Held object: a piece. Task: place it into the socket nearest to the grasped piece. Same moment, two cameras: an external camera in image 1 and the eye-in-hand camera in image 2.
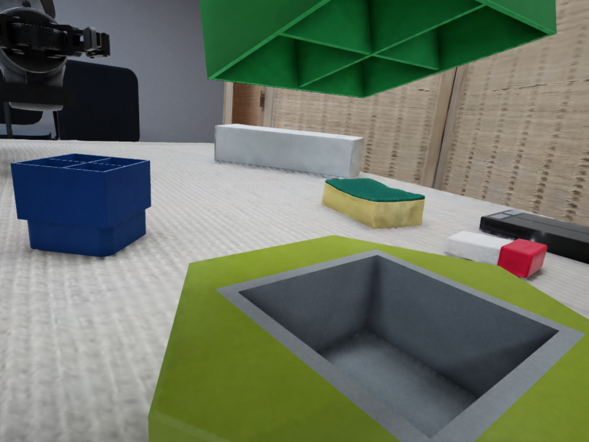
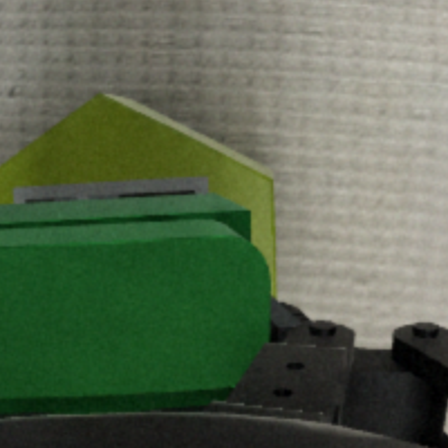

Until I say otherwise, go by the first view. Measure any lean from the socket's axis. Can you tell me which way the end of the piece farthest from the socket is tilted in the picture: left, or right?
Left
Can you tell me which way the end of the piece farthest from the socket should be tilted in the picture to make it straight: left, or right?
Right
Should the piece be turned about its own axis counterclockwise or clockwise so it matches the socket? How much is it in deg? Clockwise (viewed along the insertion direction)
Counterclockwise, 1°
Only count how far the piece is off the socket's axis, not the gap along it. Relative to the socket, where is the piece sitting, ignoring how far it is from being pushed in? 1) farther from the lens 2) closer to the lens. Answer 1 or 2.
1
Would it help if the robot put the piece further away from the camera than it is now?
No
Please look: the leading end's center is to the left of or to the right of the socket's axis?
Left
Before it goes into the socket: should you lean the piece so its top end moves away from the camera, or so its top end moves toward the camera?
toward
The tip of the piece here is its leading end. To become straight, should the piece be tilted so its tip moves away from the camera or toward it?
It should be tilted so its tip moves away from the camera.
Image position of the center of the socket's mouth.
x=393, y=310
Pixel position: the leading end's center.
x=371, y=57
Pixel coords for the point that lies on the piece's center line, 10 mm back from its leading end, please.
x=368, y=17
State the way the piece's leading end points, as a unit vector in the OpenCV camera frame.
[0.08, 0.99, 0.07]
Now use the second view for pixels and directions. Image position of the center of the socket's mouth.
x=113, y=280
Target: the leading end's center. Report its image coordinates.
x=102, y=315
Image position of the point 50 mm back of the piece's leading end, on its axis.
x=105, y=389
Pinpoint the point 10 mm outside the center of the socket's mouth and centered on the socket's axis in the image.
x=106, y=287
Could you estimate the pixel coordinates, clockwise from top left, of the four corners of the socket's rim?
x=25, y=199, x=195, y=190, x=202, y=362, x=40, y=359
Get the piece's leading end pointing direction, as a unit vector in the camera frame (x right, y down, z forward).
[0.03, -0.16, 0.99]
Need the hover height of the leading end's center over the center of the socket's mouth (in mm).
68 mm
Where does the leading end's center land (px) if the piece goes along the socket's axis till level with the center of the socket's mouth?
x=149, y=262
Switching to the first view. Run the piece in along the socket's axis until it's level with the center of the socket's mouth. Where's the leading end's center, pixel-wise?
x=342, y=296
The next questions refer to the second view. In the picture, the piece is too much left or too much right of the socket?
Too much right
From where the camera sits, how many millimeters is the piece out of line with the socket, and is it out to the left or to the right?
14 mm, to the right
